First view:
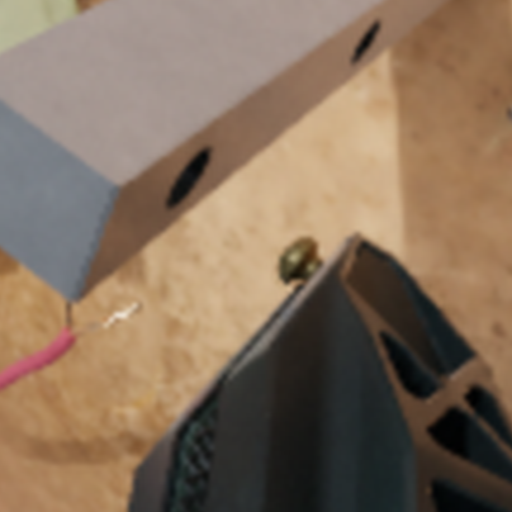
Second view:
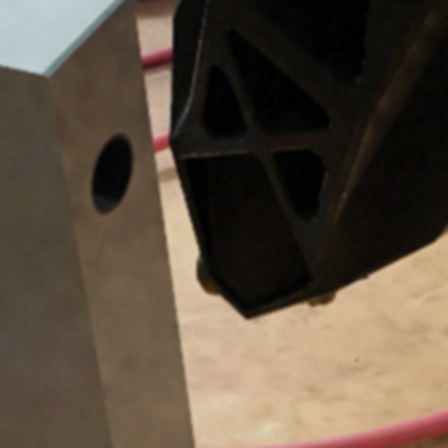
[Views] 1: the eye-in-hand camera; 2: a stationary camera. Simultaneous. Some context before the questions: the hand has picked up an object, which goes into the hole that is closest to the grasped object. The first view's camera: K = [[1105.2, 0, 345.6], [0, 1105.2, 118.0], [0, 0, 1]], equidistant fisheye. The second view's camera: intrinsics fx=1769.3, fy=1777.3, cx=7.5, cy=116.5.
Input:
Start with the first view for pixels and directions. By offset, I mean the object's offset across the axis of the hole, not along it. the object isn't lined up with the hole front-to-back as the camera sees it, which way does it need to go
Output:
forward, toward the camera
